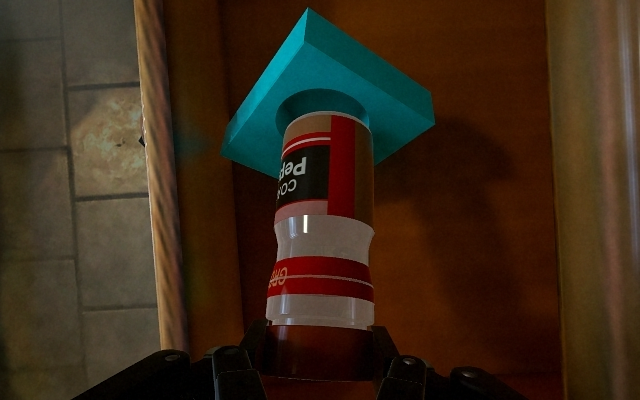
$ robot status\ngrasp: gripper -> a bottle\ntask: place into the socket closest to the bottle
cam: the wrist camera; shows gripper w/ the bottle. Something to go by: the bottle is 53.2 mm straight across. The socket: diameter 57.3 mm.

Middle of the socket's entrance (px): (322, 125)
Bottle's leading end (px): (328, 136)
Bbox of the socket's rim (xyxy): [275, 88, 368, 154]
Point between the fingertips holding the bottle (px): (318, 341)
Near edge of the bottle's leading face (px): (330, 109)
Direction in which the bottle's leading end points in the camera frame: [0.05, -0.91, 0.41]
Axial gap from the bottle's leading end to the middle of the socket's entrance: 8 mm
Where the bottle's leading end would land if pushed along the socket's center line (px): (329, 125)

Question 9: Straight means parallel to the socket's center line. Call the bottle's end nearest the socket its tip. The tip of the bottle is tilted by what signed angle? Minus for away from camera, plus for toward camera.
+7°

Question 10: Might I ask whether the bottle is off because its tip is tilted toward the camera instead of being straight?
Yes

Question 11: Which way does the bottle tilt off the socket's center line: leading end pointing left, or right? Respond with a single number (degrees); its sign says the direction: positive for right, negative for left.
-1

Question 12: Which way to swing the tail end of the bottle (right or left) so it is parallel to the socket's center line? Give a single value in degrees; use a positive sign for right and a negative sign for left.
-1

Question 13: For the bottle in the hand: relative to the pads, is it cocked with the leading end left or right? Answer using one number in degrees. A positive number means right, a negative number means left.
0
